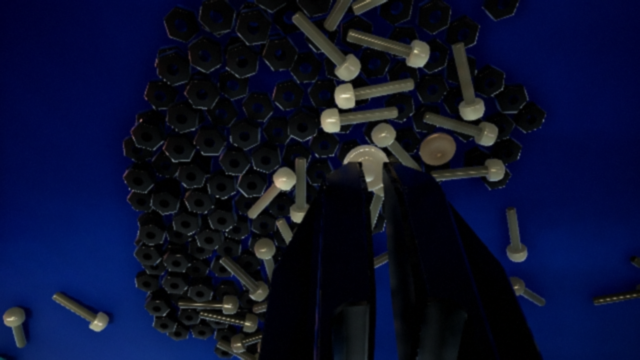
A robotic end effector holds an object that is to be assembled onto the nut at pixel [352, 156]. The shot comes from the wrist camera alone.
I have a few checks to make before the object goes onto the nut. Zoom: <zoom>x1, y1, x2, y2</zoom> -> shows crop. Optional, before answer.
<zoom>300, 90, 430, 220</zoom>
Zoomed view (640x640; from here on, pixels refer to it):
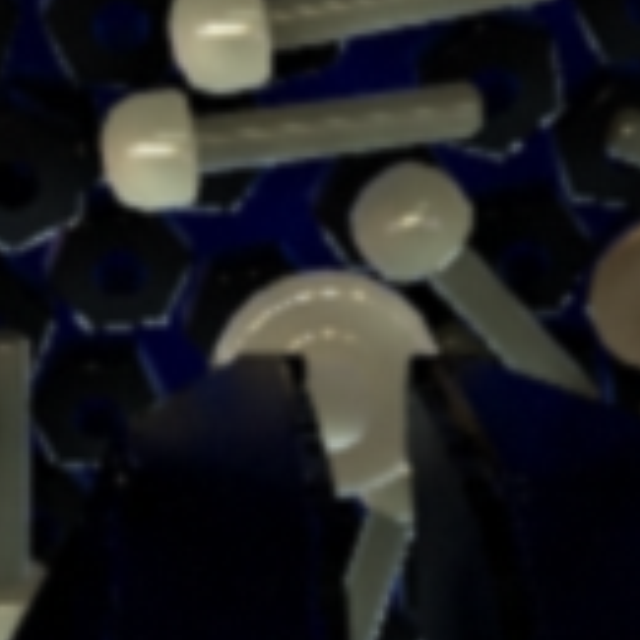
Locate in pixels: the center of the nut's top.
(257, 326)
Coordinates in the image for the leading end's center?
(325, 380)
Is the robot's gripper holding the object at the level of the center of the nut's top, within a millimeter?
no
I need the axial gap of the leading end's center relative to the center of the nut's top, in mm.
15
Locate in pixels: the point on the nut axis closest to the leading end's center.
(287, 466)
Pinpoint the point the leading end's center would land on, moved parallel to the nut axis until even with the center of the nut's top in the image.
(291, 246)
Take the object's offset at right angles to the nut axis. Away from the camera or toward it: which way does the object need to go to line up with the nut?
away
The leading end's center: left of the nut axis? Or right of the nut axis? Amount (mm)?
3 mm right
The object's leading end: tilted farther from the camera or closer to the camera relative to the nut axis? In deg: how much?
13 degrees farther
